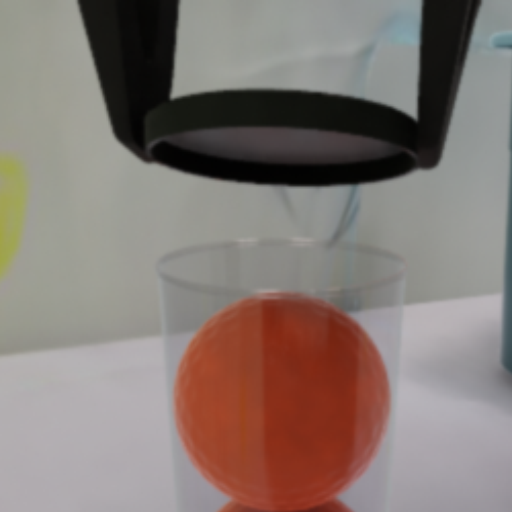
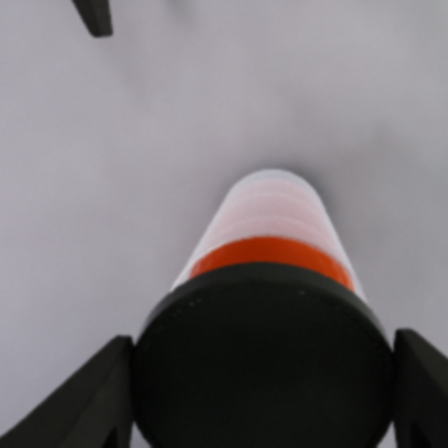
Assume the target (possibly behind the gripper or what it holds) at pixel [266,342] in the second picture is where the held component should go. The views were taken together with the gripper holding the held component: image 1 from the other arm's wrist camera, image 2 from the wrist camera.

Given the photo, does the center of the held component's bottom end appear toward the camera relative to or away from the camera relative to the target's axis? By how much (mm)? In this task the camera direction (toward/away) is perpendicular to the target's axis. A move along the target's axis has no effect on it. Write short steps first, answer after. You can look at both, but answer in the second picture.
The second picture: leading end at [262, 375], target at [266, 342]
The first picture: leading end at [283, 161], target at [282, 260]
Let g be the gap along the axis, d the offset away from the second picture's camera, and s the offset to the right in the second picture
s ≈ -0.5 mm
In the second picture it looks 5.8 mm out along the axis: 0.37 g + 0.93 d = 5.8
In the first picture it looks 16.2 mm out along the axis: 0.98 g + 0.19 d + 0.04 s = 16.2
Solving: g = 16.6 mm, d = -0.4 mm
=> Toward, 0.4 mm

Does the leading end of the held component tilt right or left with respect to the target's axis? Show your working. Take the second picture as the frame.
Leading end at [262, 375]
10 mm back along its center line: [261, 418]
If it were straight, that would be at [260, 402]
The difference has a component of 1.6 px right
At about 6.08 px/mm, that's 1.6 / 6.08 = 0.3 mm
Its back end leans asin(0.3 / 10) = 2° that way, so its leading end points left
=> Left

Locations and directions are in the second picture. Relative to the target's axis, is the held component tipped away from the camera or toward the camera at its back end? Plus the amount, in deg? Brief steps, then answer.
Leading end at [262, 375]
10 mm back along its center line: [261, 418]
If it were straight, that would be at [260, 402]
The difference has a component of 16.4 px away from the camera
At about 5.9 px/mm, that's 16.4 / 5.9 = 2.8 mm
Its back end leans asin(2.8 / 10) = 16° that way, so its leading end points toward the camera
=> Away, 16 deg
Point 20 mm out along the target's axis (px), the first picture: [281, 140]
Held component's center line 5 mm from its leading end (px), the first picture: [284, 130]
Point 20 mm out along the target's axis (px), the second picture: [264, 386]
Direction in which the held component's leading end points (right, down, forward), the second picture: [0.02, -0.34, 0.94]
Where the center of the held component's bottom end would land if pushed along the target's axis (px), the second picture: [264, 340]
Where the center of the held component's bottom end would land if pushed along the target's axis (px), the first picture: [284, 261]

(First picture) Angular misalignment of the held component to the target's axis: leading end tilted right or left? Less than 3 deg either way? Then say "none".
none

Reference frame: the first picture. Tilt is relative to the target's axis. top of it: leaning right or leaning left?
right
